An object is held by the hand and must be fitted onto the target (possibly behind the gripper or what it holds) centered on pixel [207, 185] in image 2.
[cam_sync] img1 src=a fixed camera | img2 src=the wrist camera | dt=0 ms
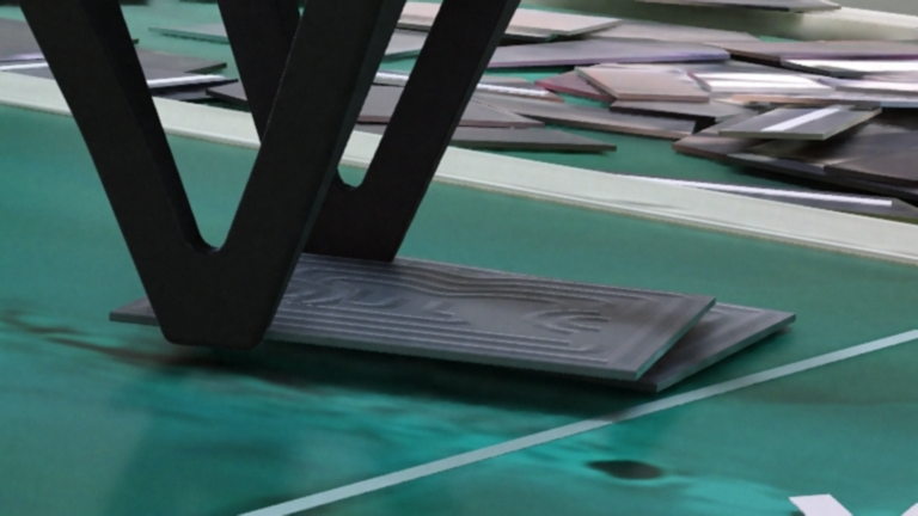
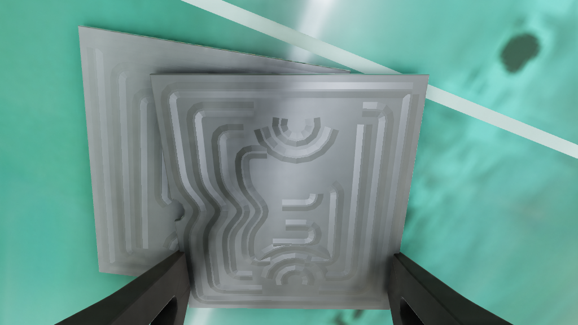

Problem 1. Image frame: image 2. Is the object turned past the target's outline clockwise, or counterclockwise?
counterclockwise
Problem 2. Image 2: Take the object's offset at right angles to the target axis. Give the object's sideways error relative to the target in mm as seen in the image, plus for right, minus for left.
+25.3 mm
